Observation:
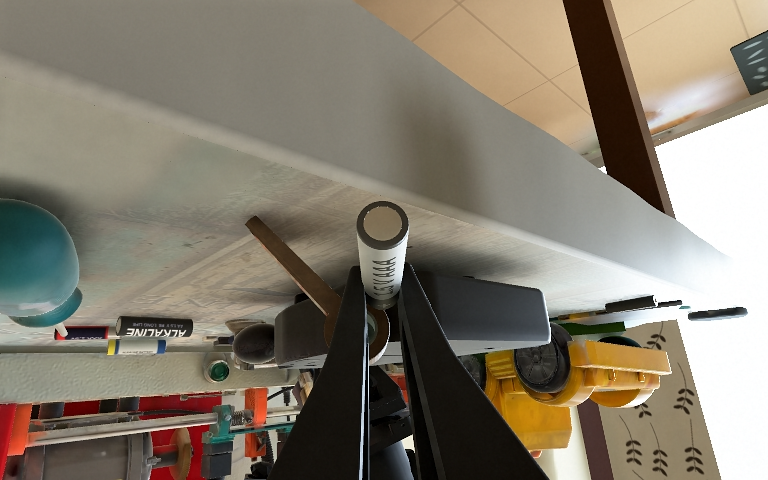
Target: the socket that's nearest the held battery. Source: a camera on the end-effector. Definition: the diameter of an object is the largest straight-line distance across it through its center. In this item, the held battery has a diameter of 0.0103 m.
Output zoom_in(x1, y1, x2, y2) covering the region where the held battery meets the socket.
zoom_in(330, 230, 460, 360)
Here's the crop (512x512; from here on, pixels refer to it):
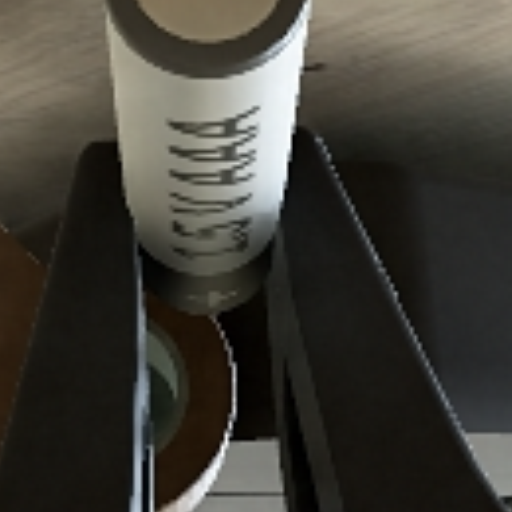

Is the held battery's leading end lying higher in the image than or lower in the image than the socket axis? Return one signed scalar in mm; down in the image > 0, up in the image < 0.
-7.3

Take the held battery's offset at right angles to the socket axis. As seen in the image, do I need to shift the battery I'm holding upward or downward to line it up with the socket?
downward

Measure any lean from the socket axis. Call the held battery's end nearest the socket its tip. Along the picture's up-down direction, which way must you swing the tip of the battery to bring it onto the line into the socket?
Upward

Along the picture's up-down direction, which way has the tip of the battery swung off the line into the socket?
Downward

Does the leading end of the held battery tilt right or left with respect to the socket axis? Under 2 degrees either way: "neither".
neither

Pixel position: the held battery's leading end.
(203, 252)

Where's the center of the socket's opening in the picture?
(106, 389)

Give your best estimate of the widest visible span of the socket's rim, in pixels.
145

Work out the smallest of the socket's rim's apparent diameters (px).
141

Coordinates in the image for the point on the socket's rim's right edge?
(177, 389)

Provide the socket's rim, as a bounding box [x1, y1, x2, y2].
[35, 318, 177, 462]

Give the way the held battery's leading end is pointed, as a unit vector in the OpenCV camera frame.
[-0.01, 0.42, 0.91]

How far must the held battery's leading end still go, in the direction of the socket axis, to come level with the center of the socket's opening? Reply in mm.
Hard to tell when looking along the axis: probably 10 to 26 mm. A look from the side would settle it.
